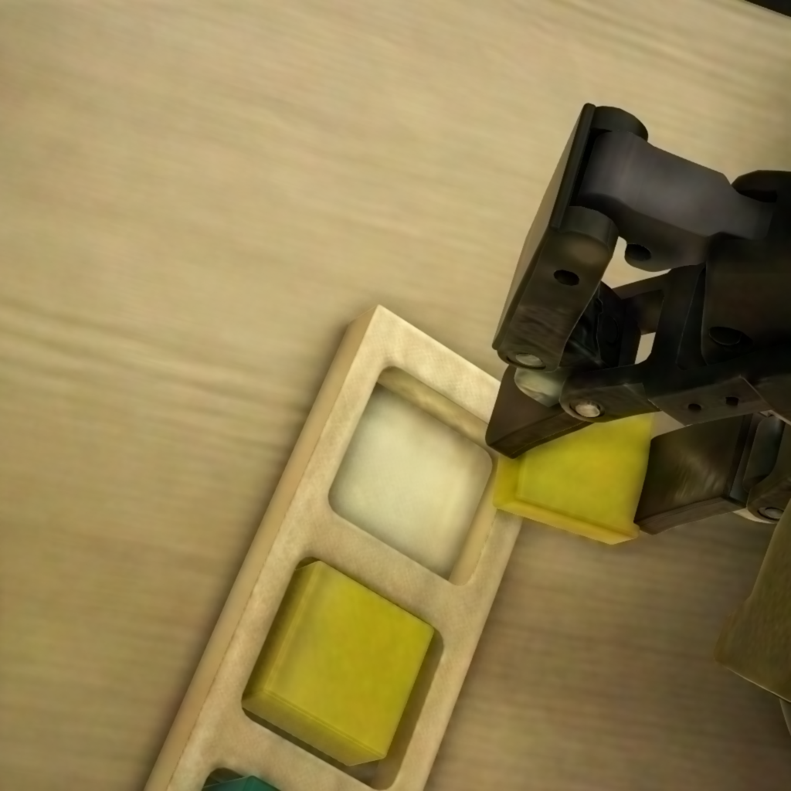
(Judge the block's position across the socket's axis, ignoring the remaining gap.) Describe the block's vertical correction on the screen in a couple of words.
Move it up

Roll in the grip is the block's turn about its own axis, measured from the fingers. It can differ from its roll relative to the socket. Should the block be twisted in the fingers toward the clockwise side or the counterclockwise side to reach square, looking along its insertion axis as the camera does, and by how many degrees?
the clockwise side, 10 degrees

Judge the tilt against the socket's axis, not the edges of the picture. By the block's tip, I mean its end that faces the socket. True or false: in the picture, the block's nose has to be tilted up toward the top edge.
False

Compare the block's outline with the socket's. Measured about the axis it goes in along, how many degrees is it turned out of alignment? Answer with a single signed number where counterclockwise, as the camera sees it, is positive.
+14 degrees

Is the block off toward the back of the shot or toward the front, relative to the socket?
Toward the back

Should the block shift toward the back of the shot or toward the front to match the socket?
Toward the front
